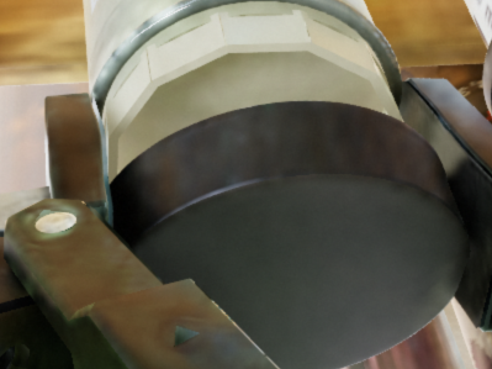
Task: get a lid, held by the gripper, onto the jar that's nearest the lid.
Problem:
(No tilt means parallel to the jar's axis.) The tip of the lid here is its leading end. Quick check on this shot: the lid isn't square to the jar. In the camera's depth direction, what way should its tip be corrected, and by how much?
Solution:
Away from the camera, 8°
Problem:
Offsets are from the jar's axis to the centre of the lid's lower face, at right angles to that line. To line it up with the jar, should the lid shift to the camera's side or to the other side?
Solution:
the camera's side
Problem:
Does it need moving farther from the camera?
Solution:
No.
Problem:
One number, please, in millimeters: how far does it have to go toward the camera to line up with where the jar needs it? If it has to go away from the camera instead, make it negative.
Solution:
+2.6 mm
